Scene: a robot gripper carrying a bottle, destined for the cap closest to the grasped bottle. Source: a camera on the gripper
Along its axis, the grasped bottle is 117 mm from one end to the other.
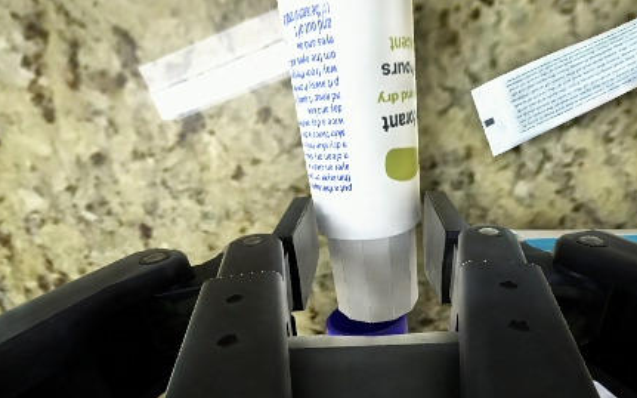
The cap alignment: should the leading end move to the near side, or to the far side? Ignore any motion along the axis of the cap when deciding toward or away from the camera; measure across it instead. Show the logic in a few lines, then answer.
Leading end at (377,298), cap at (365,315)
Gap along the axis ≈ 14.1 mm
Pushed straight in, it lands at (380,329)
Its miss has a component of 15.5 px to the near side
Scale that way ≈ 1.07 px/mm
Offset = 15.5 / 1.07 = 14.5 mm
Answer: Far side
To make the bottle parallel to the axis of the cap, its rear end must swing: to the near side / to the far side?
Far side
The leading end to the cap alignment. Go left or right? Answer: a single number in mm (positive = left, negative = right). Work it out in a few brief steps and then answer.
Leading end at (377,298), cap at (365,315)
Gap along the axis ≈ 14.1 mm
Pushed straight in, it lands at (380,329)
Its miss has a component of 12.9 px right
Scale that way ≈ 2.28 px/mm
Offset = 12.9 / 2.28 = 5.7 mm
Answer: 5.7
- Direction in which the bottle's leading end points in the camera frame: [0.11, 0.88, 0.47]
